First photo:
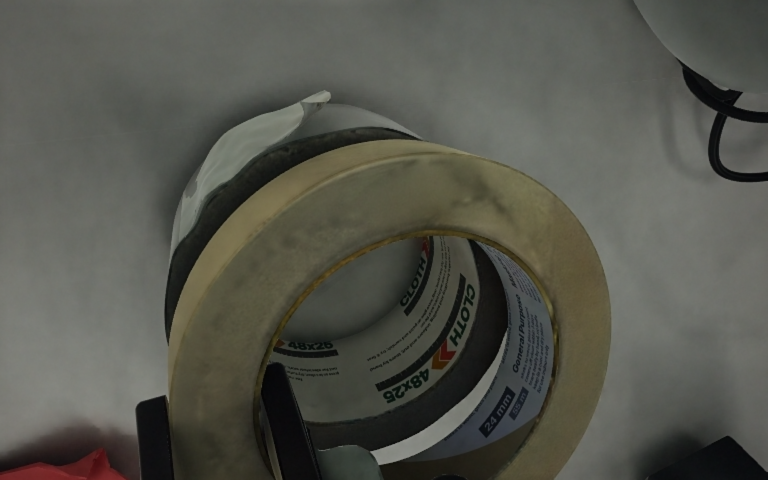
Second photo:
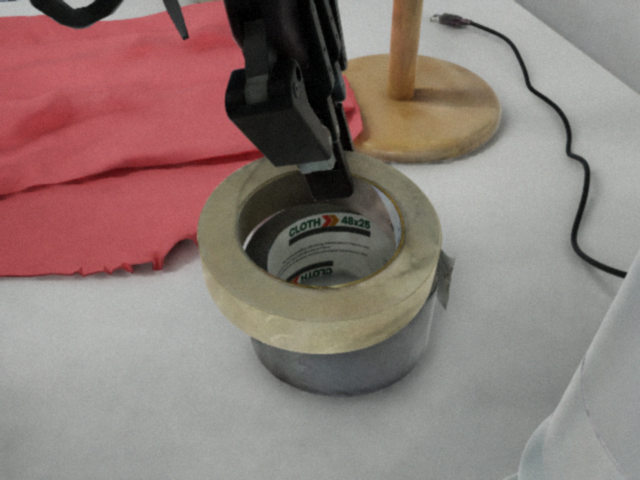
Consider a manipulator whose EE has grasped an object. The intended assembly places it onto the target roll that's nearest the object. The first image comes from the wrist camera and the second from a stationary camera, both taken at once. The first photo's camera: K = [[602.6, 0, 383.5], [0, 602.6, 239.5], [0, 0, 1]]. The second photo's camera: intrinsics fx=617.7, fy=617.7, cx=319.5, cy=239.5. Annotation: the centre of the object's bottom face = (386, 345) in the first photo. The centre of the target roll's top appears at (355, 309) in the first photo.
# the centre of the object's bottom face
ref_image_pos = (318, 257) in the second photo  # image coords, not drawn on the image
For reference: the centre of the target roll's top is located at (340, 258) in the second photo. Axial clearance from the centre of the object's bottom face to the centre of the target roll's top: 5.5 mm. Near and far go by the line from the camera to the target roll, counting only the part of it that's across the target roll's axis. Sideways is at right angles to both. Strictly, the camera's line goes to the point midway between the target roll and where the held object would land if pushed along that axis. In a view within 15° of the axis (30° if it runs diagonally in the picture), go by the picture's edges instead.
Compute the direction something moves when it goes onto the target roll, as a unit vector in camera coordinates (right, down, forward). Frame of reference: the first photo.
[-0.28, -0.33, 0.90]
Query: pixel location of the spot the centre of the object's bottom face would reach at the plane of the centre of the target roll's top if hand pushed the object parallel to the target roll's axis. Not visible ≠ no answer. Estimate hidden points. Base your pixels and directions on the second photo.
(318, 264)
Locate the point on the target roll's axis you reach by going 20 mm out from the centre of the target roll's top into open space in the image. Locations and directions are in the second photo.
(340, 229)
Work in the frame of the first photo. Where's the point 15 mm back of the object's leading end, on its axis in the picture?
(406, 369)
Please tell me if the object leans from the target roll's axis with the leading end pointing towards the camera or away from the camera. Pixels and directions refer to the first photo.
Away
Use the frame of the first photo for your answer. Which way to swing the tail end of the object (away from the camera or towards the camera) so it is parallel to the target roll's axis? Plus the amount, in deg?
2° away
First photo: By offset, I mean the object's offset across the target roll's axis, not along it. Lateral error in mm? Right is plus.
2.4 mm
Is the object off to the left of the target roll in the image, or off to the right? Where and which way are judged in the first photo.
It's off to the right.
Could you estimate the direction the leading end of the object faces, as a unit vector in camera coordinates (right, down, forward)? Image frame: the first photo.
[-0.35, -0.27, 0.90]
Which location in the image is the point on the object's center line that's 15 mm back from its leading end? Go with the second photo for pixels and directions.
(319, 236)
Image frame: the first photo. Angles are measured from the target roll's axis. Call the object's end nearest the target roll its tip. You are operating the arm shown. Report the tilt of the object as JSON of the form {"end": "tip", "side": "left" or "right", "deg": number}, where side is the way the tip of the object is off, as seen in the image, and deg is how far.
{"end": "tip", "side": "left", "deg": 5}
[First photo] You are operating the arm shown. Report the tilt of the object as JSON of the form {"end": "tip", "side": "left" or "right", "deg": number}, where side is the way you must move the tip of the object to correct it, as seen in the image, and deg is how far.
{"end": "tip", "side": "right", "deg": 5}
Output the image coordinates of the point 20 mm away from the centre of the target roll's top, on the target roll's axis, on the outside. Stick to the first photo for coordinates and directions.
(374, 344)
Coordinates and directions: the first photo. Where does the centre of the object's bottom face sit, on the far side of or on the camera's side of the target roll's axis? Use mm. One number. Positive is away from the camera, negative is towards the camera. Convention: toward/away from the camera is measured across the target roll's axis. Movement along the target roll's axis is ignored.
11.8
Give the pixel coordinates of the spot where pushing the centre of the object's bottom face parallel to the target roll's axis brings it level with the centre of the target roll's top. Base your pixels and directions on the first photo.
(380, 336)
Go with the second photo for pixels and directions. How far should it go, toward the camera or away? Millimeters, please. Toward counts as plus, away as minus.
-4.9 mm
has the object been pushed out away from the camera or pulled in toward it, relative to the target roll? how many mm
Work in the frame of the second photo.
pulled in toward the camera, 4.9 mm
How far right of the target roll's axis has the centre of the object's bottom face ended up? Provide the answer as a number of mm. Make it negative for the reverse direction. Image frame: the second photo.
-11.0
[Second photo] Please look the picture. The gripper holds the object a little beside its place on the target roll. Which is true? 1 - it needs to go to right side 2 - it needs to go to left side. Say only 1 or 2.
1
